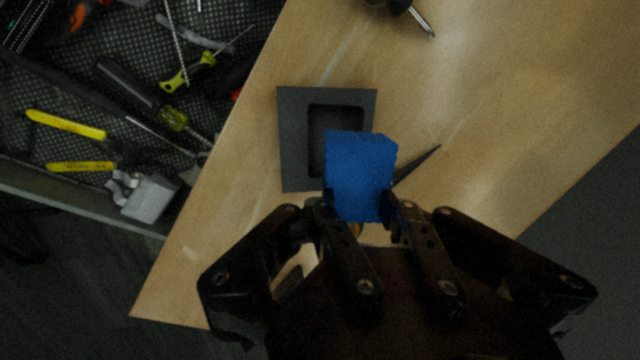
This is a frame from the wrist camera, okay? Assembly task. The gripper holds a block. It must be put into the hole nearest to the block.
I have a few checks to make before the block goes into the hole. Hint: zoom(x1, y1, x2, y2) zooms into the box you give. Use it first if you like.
zoom(270, 70, 460, 260)
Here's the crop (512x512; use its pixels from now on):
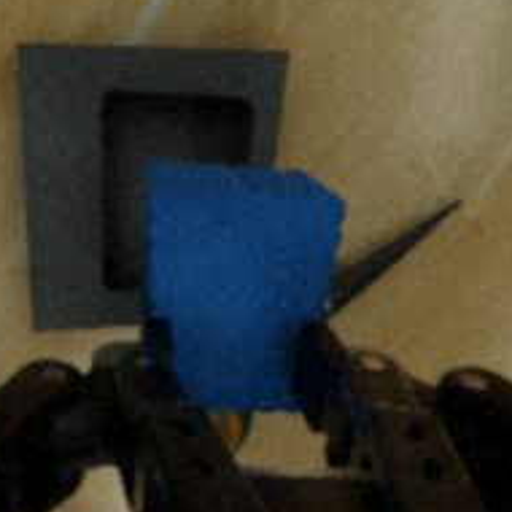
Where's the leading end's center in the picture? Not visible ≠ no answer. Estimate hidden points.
(218, 267)
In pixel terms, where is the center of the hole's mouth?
(175, 197)
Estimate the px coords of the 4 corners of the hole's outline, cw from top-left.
(101, 90), (256, 92), (235, 285), (101, 292)
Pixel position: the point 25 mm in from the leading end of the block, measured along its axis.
(233, 302)
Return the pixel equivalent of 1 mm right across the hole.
2.9
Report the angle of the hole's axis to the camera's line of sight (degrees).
20 deg
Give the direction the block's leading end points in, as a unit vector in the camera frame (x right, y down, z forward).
[-0.01, -0.41, 0.91]
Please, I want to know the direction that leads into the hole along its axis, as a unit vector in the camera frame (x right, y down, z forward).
[-0.18, -0.40, 0.90]
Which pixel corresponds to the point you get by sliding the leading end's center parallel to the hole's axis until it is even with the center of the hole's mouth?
(191, 238)
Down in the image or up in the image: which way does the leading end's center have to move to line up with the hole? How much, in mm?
Up, 15 mm
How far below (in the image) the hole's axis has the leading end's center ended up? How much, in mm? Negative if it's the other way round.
15
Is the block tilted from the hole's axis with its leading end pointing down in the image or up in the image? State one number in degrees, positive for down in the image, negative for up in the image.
0
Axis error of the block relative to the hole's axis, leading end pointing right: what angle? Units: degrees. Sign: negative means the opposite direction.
10
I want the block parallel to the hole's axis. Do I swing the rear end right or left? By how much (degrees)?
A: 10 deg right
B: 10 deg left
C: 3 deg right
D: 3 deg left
A
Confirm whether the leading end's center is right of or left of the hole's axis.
Right
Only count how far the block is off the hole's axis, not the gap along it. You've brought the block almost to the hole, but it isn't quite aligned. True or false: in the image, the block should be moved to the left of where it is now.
True
